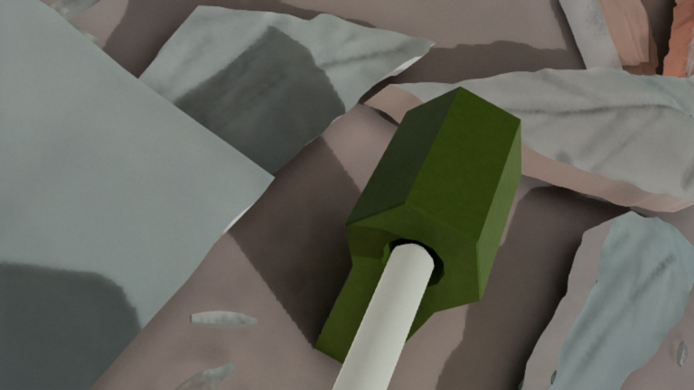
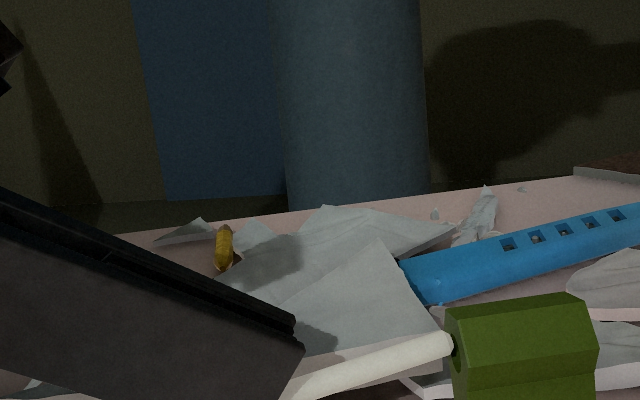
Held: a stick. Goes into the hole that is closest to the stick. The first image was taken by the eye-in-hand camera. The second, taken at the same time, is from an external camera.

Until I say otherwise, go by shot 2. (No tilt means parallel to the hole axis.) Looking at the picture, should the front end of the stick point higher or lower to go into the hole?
lower
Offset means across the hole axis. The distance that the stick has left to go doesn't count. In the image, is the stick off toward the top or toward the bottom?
Top
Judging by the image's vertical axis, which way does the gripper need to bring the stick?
Down
